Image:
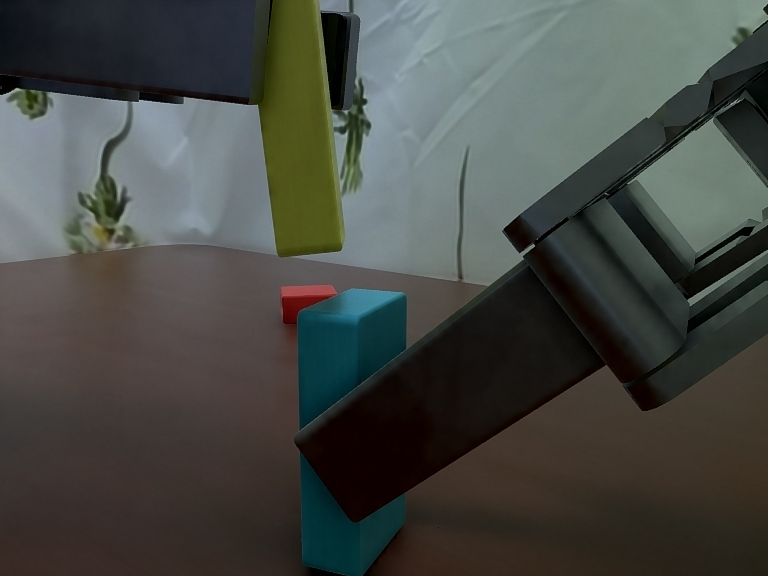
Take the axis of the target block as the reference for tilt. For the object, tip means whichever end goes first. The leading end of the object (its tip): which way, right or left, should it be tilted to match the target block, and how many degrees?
Left, 5°
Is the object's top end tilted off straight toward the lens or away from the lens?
Away from the lens, 2 degrees.
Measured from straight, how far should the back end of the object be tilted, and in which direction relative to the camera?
2°, toward the camera
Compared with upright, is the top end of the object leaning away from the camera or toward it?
away
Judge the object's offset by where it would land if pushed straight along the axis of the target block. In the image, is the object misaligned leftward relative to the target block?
Yes
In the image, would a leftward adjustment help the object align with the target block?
No
